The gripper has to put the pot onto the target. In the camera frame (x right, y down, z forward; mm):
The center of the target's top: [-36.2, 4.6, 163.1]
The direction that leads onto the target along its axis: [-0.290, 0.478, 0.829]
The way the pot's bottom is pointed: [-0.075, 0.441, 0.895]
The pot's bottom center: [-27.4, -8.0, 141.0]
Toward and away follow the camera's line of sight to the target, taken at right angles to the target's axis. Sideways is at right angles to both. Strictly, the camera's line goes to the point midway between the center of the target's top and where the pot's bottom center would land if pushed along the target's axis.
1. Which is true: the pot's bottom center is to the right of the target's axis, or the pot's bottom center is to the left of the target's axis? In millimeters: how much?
right, 1.1 mm

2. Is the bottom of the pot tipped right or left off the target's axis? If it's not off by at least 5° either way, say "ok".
right

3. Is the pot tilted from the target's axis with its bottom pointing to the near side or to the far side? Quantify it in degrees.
far side, 5.0°
